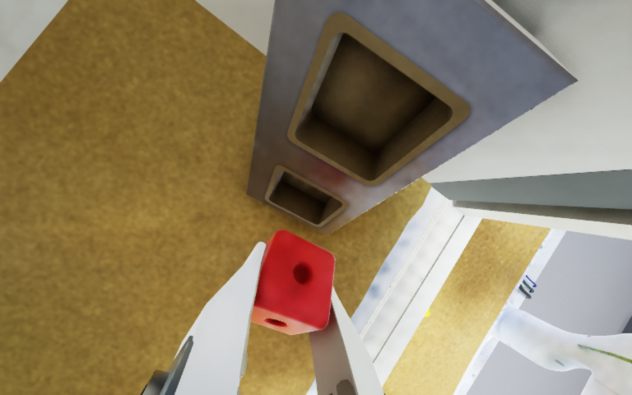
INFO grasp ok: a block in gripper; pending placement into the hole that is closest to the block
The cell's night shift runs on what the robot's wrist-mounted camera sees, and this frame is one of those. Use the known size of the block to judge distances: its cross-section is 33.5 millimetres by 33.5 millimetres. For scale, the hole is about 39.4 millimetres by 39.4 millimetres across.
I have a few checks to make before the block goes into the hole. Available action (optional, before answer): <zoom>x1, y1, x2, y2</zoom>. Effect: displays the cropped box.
<zoom>160, 50, 430, 320</zoom>
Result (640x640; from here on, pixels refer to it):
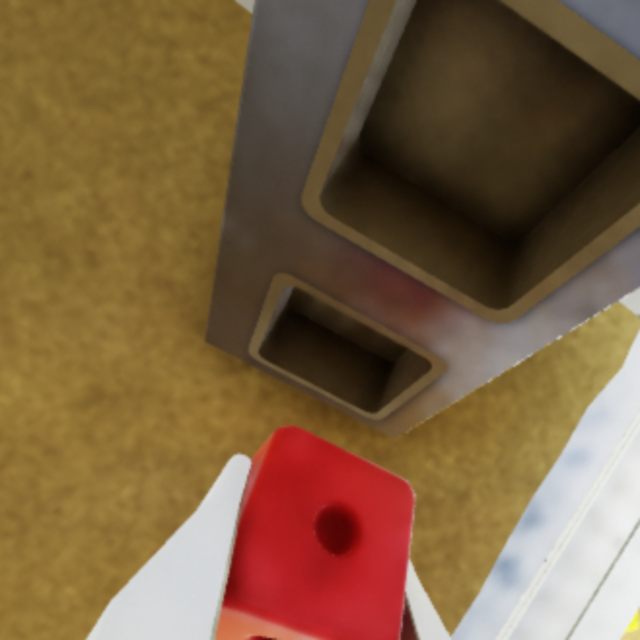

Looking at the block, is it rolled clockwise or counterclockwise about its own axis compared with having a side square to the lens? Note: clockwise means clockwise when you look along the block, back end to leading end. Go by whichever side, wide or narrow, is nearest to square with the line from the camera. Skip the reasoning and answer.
Clockwise

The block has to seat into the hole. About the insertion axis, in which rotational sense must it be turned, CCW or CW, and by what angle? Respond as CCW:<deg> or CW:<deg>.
CCW:5.1

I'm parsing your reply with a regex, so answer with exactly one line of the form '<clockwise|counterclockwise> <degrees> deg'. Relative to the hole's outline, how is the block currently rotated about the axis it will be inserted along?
clockwise 5.1 deg

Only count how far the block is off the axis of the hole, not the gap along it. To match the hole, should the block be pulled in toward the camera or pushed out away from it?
Pulled in

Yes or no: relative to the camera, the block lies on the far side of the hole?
Yes

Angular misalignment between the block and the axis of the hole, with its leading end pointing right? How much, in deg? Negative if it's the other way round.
-5.5

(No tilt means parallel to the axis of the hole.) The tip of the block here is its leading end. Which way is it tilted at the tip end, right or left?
left

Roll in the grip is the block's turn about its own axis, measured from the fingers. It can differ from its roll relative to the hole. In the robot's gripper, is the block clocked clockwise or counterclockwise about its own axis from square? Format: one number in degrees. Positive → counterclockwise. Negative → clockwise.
3.2

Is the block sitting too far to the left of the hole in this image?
No

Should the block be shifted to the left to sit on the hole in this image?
Yes

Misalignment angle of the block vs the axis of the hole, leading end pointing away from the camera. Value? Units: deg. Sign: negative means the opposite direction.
12.8

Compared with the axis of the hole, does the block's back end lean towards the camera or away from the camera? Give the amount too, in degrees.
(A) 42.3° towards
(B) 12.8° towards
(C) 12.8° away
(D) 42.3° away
B
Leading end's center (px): (321, 478)
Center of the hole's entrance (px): (336, 359)
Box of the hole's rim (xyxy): [256, 281, 437, 415]
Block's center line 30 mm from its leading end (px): (280, 623)
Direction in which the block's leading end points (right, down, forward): [0.17, -0.68, 0.71]
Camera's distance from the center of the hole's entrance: 11.7 cm
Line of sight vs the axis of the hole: 59.9°
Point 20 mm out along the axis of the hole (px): (306, 425)
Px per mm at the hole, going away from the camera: 1.9
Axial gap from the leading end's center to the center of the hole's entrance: 29 mm
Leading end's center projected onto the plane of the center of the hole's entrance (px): (363, 376)
